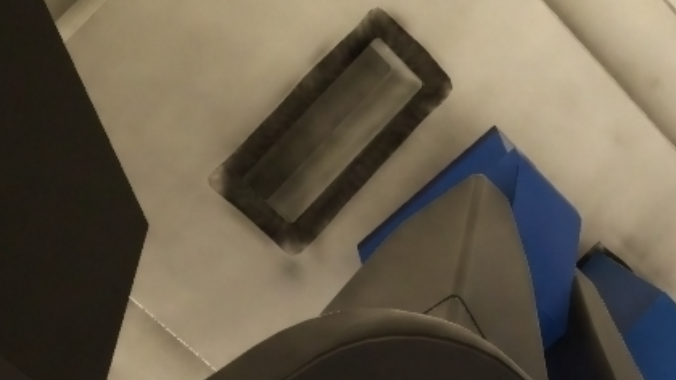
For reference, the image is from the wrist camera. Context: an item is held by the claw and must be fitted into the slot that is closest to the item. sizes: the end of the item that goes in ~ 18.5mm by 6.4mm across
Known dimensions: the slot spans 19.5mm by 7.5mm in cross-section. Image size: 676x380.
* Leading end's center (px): [446, 205]
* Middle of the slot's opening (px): [335, 131]
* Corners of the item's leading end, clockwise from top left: [356, 245], [494, 124], [536, 166], [399, 284]
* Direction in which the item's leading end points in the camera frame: [-0.21, -0.43, 0.88]
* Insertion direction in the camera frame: [-0.40, -0.22, 0.89]
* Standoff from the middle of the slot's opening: 0.004 m
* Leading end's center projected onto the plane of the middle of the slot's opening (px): [432, 196]
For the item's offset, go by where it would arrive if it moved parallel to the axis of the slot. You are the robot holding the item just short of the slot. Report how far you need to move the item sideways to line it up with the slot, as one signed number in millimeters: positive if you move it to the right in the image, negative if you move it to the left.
-10 mm
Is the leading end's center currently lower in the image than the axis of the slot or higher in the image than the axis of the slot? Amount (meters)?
Lower, 0.008 m
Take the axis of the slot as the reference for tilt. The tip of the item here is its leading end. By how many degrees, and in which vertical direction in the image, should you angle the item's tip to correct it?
11° down
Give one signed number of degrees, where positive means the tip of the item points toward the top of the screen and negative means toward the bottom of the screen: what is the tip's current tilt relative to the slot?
11
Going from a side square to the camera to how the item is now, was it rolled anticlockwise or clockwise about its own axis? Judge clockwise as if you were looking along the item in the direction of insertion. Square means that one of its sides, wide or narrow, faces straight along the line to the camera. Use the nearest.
Anticlockwise
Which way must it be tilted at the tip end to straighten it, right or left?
left
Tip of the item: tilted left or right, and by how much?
Right by 11°
